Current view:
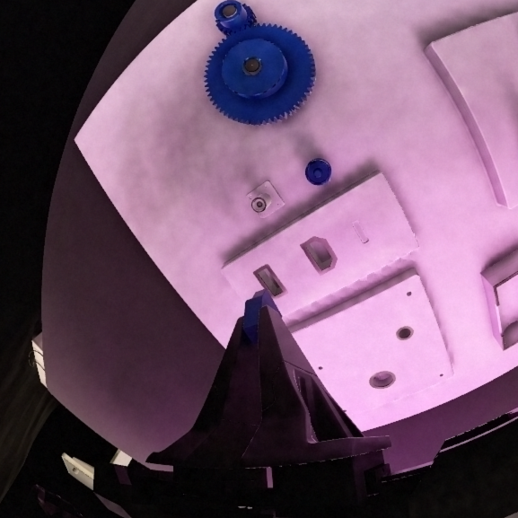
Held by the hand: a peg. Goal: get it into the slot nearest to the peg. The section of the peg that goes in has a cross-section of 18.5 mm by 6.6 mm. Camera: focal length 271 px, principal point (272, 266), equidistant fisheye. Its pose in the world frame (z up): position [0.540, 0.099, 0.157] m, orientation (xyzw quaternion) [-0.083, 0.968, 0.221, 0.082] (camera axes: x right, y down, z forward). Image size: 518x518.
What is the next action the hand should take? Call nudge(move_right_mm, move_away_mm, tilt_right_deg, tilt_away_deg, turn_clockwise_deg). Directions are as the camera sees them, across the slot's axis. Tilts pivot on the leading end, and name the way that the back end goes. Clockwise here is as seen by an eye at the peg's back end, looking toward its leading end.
nudge(-4.0, 6.3, 1, 0, -7)
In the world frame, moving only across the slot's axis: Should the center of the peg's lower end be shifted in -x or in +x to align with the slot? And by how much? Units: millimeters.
+x, 5.2 mm
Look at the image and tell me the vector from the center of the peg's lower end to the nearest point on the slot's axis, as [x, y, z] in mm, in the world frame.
[5.2, 5.4, 0.0]
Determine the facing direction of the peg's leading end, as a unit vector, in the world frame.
[-0.01, 0.01, -1.00]
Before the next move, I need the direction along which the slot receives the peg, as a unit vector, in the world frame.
[0.00, 0.00, -1.00]
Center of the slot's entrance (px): (270, 282)
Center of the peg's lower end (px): (269, 304)
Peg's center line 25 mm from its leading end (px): (257, 333)
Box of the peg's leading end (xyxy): [255, 287, 282, 319]
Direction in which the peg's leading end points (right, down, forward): [0.20, -0.40, 0.89]
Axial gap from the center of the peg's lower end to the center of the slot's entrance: 32.2 mm
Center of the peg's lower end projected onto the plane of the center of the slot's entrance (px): (279, 276)
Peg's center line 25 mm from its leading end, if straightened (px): (257, 334)
